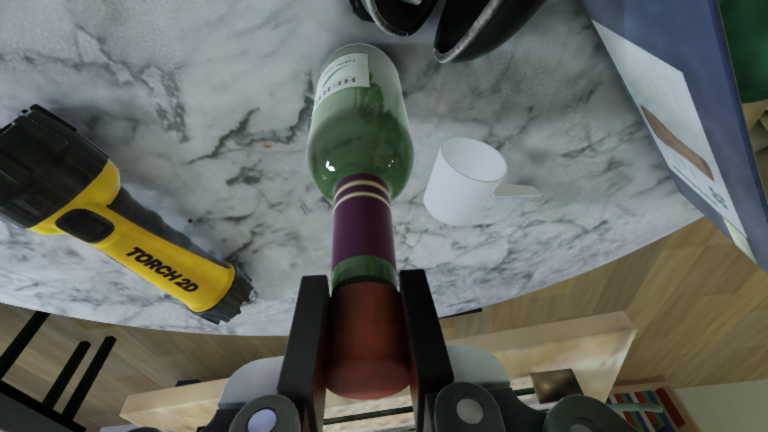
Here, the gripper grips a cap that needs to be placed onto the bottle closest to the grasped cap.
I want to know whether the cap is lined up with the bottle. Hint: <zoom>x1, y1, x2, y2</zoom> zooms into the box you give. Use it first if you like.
<zoom>310, 230, 480, 400</zoom>
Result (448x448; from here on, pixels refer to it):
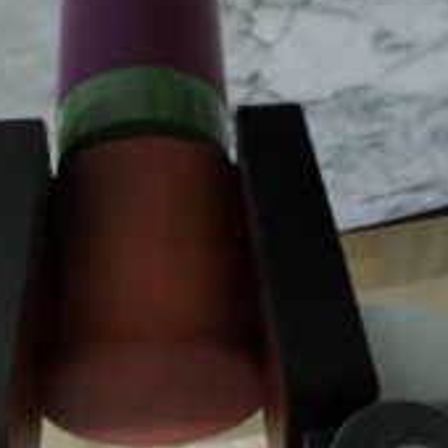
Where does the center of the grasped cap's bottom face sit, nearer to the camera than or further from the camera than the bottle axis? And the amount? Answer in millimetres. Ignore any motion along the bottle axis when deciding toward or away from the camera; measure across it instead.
0 mm
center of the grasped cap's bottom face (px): [148, 205]
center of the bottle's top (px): [144, 174]
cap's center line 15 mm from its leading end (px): [152, 329]
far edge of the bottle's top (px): [145, 223]
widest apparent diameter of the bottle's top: 177 px
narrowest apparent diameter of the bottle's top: 103 px
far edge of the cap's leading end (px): [150, 265]
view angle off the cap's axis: 53.7°
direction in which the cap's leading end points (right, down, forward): [-0.07, -0.63, 0.77]
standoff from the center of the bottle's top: 4 mm
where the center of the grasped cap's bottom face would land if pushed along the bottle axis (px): [147, 173]
